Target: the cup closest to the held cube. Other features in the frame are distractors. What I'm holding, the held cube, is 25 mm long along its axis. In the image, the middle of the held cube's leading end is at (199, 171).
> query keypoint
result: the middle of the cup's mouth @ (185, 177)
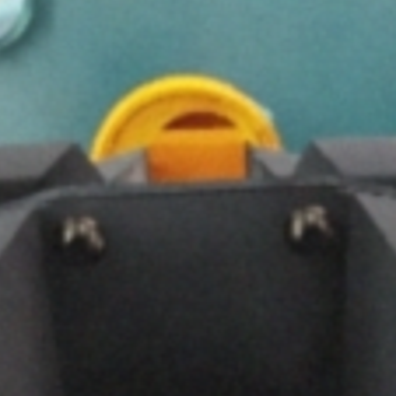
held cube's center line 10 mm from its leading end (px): (199, 178)
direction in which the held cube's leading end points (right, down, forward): [0.02, -0.21, 0.98]
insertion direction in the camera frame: [0.08, -0.07, 0.99]
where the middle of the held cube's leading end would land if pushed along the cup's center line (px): (200, 170)
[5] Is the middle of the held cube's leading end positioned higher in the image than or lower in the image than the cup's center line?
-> higher
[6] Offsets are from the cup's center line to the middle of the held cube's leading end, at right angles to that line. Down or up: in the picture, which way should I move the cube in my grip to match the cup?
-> down
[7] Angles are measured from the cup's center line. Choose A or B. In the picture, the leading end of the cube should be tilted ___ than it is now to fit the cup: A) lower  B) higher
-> A
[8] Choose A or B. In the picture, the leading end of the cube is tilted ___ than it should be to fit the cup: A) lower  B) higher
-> B
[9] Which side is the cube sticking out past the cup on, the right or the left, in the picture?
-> right
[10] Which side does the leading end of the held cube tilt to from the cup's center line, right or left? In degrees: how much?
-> left, 3 degrees
